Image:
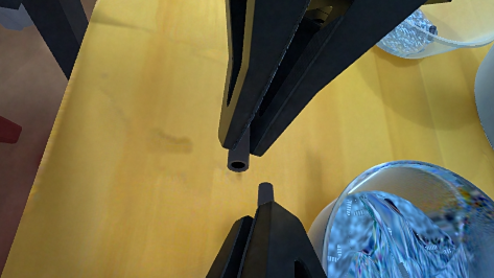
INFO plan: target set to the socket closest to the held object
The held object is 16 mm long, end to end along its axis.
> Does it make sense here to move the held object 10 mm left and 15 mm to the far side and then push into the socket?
Not yet. Tilt the held object's rear end 5 deg to the far side, pivoting on its leading end. Then make that move, and push it straight in.
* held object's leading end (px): (265, 186)
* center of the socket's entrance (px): (238, 166)
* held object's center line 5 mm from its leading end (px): (265, 200)
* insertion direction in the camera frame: [0.03, -0.75, 0.66]
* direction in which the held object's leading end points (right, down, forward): [0.01, -0.70, 0.72]
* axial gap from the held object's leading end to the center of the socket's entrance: 16 mm
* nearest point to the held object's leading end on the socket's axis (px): (234, 206)
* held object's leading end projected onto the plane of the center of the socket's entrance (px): (266, 143)
